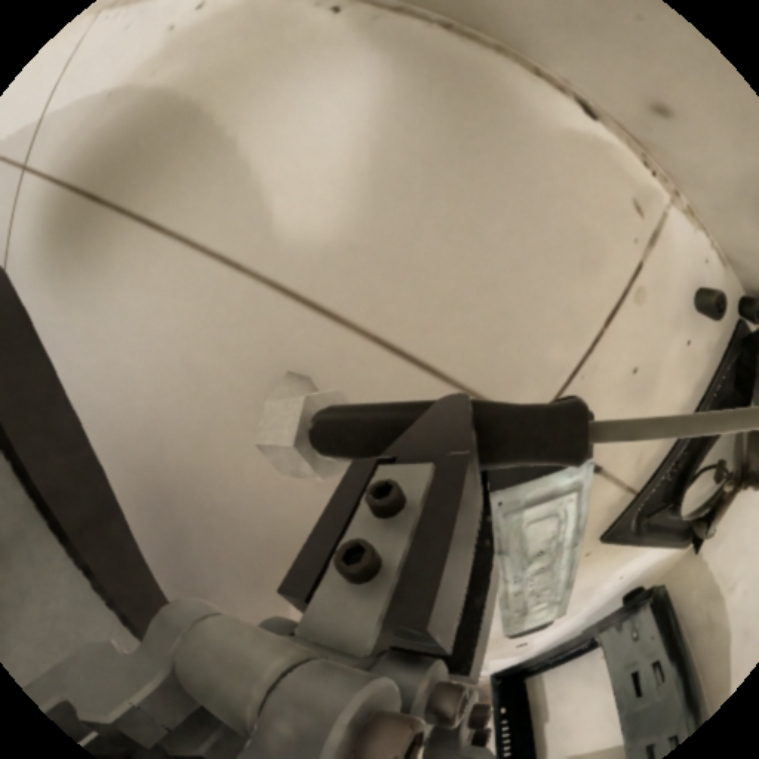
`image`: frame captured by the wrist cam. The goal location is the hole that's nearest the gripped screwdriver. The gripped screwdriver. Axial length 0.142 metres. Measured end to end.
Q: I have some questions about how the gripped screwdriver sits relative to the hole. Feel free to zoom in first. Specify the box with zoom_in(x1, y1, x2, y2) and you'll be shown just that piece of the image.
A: zoom_in(200, 210, 530, 540)
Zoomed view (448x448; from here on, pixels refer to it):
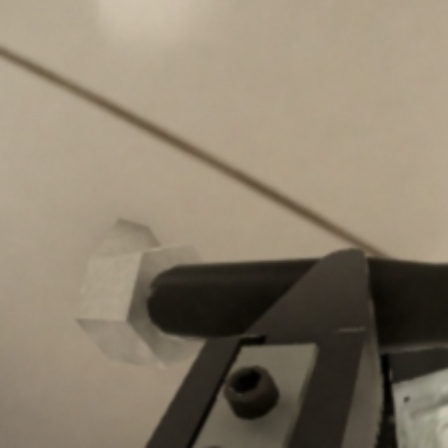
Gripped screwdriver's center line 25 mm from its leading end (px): (250, 305)
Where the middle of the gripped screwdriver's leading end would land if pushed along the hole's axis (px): (152, 302)
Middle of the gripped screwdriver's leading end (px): (166, 301)
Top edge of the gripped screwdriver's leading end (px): (167, 268)
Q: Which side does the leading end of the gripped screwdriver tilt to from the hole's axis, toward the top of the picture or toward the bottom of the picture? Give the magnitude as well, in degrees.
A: Up, 3 degrees
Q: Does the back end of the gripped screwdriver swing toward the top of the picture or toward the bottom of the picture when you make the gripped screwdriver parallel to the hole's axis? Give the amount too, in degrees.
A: Up, 3 degrees
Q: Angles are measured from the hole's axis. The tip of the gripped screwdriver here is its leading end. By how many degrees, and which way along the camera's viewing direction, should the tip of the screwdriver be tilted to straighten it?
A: 6° away from the camera
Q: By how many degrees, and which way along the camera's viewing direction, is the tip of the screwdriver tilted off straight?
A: 6° toward the camera
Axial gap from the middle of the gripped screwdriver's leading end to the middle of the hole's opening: 5.8 mm
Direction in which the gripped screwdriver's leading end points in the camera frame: [-0.82, 0.07, 0.57]
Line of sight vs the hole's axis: 41 degrees
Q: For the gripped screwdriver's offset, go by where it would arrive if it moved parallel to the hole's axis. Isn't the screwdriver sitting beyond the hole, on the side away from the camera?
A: No
